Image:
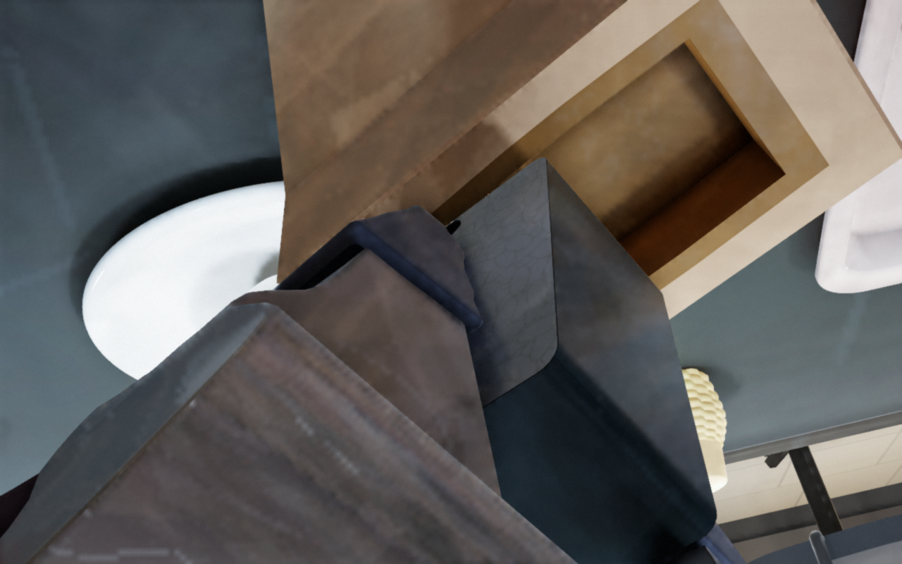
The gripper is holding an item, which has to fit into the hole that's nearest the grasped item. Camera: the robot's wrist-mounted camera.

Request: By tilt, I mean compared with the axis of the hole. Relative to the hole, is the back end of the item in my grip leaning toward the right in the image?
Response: No

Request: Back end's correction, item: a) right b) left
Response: a

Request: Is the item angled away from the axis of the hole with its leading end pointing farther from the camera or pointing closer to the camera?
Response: Farther

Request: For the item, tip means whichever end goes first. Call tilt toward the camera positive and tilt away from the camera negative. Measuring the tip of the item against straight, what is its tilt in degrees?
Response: -4°

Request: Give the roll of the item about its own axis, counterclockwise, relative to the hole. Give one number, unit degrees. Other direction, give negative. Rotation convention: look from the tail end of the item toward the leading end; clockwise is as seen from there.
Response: 1

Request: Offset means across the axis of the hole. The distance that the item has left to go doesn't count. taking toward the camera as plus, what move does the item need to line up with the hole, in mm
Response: +2 mm

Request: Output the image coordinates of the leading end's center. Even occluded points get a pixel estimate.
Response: [475, 310]

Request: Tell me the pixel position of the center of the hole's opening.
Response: [604, 210]

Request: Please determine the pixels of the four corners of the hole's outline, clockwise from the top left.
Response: [421, 245], [686, 34], [787, 176], [537, 356]

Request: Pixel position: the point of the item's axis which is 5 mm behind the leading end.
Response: [473, 334]

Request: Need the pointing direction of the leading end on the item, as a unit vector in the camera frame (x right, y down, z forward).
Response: [0.06, -0.52, 0.85]

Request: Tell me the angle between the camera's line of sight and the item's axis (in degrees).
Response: 33 degrees

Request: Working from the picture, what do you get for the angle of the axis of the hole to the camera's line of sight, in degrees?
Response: 32 degrees

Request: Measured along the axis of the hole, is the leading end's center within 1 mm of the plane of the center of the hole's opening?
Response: No

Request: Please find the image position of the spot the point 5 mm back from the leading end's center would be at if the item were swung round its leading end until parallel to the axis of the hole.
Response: [481, 335]

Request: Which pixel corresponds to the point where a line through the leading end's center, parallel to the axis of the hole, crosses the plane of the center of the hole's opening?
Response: [468, 276]

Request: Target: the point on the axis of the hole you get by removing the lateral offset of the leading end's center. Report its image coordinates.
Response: [620, 241]
